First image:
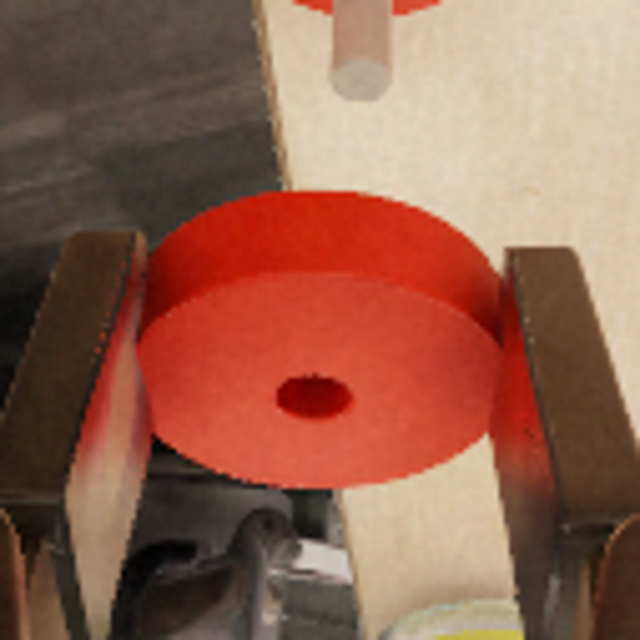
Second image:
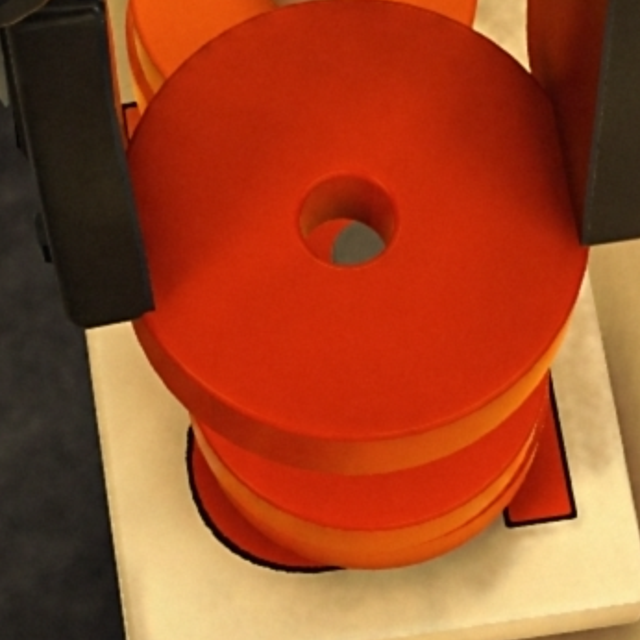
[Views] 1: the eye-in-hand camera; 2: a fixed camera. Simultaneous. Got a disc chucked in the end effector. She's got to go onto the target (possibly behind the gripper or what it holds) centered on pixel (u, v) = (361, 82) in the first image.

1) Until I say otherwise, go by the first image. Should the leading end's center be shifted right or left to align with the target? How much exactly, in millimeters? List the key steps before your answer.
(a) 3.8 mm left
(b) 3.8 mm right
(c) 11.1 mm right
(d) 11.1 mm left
Leading end at (320, 311), target at (361, 82)
Gap along the axis ≈ 24.5 mm
Pushed straight on, it lands at (325, 135)
Its miss has a component of 34.6 px left
Scale that way ≈ 9.08 px/mm
Offset = 34.6 / 9.08 = 3.8 mm
Final answer: b
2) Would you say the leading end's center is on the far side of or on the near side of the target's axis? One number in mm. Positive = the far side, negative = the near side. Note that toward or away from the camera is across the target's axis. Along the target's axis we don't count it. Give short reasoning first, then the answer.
The first image: leading end at (320, 311), target at (361, 82)
The second image: leading end at (348, 256), target at (369, 252)
Let g be the gap along the axis, d the offset away from the first image's camera, and s the offset to the right in the first image
s ≈ -3.8 mm
In the first image it looks 22.8 mm out along the axis: 0.69 g + 0.72 d + 0.01 s = 22.8
In the second image it looks -0.5 mm out along the axis: 0.33 g - 0.92 d + 0.24 s = -0.5
Solving: g = 24.4 mm, d = 8.3 mm
Final answer: 8.3
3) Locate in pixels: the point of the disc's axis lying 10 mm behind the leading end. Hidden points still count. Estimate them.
(319, 393)
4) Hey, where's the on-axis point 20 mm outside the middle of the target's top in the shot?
(360, 224)
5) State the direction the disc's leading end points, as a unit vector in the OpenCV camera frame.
[-0.02, -0.67, 0.75]
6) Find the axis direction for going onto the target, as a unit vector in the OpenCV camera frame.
[-0.01, -0.68, 0.73]
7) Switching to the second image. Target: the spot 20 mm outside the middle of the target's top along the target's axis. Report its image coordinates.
(377, 173)
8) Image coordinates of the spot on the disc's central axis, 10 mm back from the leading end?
(353, 211)
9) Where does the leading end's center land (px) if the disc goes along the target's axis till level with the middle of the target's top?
(342, 345)
